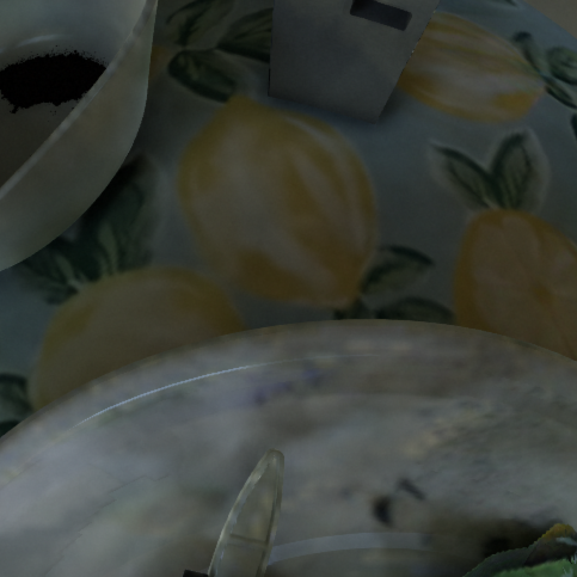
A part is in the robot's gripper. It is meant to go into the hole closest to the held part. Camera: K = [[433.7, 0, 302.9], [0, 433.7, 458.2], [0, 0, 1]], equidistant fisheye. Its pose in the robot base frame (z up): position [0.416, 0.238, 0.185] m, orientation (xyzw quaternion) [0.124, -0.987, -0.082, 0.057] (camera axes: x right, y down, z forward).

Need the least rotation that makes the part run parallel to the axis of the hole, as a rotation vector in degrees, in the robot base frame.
[-1, 0, 5]

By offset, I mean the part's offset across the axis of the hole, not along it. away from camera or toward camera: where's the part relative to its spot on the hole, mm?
away from camera, 4 mm

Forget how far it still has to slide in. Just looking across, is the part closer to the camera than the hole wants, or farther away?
farther away

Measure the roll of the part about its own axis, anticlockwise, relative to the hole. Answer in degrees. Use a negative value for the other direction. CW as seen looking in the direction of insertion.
-10

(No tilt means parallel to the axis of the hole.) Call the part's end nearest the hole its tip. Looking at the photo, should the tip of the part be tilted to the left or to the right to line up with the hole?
To the left.

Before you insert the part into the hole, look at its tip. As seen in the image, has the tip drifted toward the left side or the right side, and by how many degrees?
The right side, 5 degrees

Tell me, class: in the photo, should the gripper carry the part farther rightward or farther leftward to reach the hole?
It should carry it farther leftward.

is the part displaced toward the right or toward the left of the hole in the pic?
toward the right

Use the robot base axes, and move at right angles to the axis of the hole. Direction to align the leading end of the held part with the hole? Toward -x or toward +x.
+x

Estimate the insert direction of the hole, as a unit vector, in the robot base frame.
[0.00, -1.00, 0.00]

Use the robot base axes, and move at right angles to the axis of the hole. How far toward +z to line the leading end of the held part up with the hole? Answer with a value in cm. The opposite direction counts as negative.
0.3
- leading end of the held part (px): (277, 449)
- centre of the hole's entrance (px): (380, 13)
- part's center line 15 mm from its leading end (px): (255, 514)
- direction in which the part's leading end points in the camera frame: [0.33, -0.94, -0.12]
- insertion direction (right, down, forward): [0.25, -0.96, -0.15]

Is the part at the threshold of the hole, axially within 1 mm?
no
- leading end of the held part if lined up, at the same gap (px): (252, 446)
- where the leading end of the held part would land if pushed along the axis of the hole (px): (396, 26)
